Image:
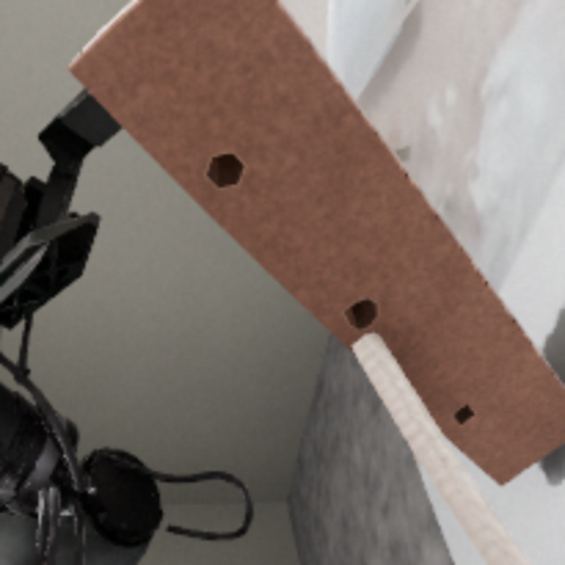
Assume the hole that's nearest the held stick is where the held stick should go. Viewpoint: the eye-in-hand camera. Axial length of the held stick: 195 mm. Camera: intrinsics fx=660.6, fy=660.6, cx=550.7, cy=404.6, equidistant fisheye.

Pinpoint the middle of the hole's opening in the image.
[363, 314]

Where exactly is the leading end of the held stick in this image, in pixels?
[368, 346]

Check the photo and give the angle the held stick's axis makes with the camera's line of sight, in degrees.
44 deg

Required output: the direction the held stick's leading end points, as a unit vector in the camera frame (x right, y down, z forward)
[-0.54, -0.65, 0.53]

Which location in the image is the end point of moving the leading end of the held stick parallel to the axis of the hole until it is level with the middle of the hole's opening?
[359, 324]

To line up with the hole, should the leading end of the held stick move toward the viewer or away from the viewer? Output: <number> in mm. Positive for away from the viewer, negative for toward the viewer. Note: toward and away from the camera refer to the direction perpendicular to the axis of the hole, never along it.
-2.1

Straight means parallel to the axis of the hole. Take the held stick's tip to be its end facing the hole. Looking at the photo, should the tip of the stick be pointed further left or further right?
It should be pointed further right.

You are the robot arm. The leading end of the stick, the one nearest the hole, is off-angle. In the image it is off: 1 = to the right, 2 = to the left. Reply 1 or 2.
2

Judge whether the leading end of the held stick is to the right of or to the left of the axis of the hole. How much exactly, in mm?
Left, 1.5 mm

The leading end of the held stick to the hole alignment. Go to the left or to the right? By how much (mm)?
Right, 1.5 mm

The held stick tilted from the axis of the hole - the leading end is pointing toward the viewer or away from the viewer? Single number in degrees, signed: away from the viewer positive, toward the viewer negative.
-5

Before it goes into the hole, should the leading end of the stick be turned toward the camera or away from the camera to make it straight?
away
